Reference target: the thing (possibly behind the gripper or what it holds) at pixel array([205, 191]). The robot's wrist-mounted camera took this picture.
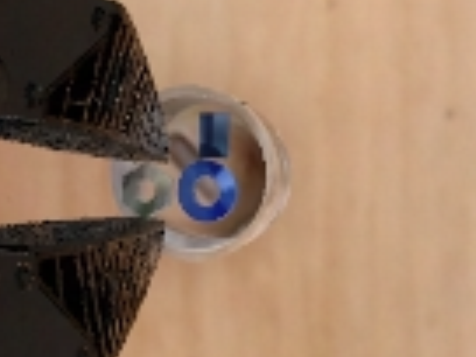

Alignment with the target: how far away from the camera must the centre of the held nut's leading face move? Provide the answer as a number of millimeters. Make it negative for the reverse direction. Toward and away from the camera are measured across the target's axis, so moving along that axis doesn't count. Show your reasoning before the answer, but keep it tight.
Leading end at (151, 190), target at (205, 191)
Gap along the axis ≈ 18.5 mm
Pushed straight on, it lands at (174, 191)
Its miss has a component of 30.9 px farther from the camera
Scale that way ≈ 3.62 px/mm
Offset = 30.9 / 3.62 = 8.5 mm
Answer: -8.5
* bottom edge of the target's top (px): (204, 222)
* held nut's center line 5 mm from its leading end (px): (144, 190)
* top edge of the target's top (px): (206, 160)
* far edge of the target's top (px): (176, 190)
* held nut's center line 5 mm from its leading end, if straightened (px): (144, 190)
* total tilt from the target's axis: 0 degrees
